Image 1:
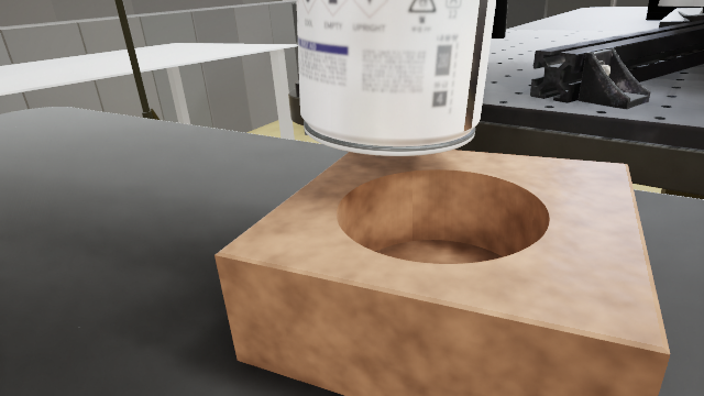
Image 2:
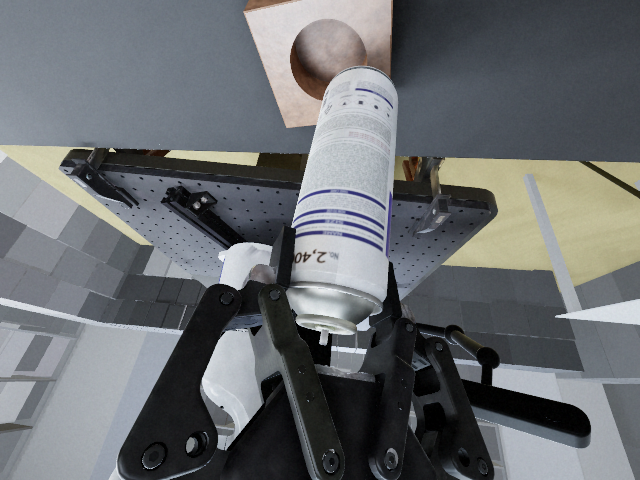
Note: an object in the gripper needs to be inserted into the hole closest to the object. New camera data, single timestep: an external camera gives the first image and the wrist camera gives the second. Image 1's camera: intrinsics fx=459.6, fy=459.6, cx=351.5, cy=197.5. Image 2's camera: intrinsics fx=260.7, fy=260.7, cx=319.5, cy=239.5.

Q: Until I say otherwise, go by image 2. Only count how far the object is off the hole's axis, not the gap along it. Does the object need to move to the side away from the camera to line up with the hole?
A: No

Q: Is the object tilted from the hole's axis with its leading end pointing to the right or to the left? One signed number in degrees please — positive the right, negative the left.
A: 4

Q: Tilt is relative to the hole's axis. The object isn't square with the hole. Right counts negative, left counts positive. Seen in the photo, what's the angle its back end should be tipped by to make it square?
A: -4°

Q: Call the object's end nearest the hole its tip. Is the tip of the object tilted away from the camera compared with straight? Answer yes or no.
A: no

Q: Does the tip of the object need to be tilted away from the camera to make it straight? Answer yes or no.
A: yes
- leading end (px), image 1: (388, 127)
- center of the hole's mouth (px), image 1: (438, 207)
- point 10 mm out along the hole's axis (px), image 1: (439, 176)
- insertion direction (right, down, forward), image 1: [0.06, 0.91, 0.42]
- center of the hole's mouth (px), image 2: (328, 65)
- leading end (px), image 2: (360, 101)
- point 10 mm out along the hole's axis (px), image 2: (327, 72)
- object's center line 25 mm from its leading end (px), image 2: (357, 123)
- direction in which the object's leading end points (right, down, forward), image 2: [0.17, -0.89, 0.43]
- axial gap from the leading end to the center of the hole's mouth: 16.2 mm
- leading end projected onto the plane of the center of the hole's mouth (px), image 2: (360, 89)
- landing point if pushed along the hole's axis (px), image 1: (389, 171)

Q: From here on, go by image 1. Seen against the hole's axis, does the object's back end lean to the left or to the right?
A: right
